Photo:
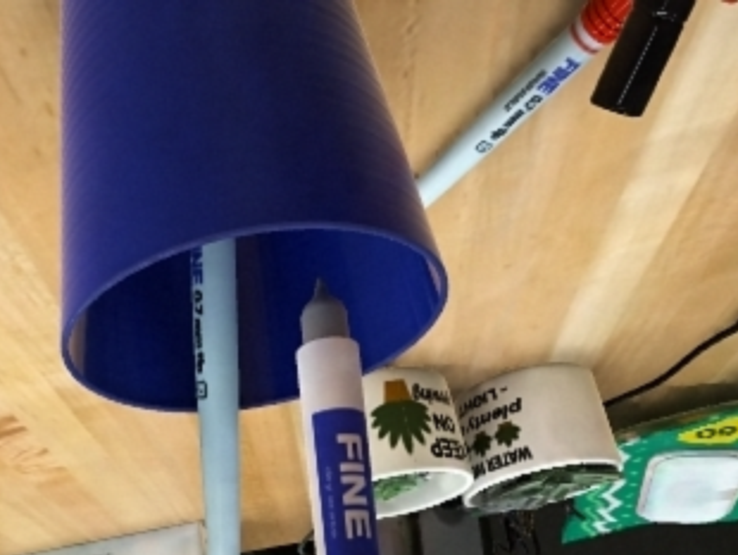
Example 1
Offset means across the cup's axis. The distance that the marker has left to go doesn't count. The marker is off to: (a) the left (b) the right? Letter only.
b
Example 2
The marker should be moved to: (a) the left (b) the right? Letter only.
a
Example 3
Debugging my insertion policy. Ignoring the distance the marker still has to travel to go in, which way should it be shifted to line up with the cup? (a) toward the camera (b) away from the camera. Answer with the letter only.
b
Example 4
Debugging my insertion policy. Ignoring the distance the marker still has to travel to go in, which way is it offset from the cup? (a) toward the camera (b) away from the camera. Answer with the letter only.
a
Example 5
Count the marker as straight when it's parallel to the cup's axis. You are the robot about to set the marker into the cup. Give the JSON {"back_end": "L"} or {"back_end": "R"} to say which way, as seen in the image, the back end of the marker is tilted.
{"back_end": "L"}
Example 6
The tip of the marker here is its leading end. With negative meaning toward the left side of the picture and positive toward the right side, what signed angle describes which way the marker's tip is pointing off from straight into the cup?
+4°
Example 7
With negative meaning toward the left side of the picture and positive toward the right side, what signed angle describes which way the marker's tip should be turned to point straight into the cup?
-4°
